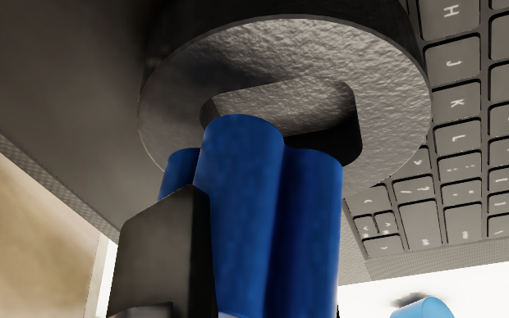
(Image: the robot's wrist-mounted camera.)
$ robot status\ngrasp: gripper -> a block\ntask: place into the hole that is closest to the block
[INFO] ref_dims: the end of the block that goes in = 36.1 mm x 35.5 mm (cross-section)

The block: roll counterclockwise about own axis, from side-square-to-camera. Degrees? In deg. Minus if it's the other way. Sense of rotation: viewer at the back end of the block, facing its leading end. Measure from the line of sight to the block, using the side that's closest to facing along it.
-31
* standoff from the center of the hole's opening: 16.0 mm
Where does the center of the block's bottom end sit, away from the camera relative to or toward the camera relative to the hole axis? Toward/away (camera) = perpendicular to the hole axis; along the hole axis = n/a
toward
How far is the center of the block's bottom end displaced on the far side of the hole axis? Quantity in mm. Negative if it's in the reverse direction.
-7.4
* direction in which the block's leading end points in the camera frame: [0.12, -0.83, 0.54]
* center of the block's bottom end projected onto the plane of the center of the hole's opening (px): (252, 118)
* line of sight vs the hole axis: 51°
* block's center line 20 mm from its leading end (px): (241, 244)
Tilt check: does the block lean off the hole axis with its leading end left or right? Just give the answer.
right
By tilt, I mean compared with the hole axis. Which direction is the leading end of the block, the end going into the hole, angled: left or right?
right
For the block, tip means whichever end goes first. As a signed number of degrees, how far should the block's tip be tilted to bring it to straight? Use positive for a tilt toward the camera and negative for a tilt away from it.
-4°
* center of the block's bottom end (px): (253, 167)
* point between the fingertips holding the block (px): (235, 244)
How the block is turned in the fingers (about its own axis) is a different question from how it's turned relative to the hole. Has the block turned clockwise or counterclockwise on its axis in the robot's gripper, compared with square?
counterclockwise
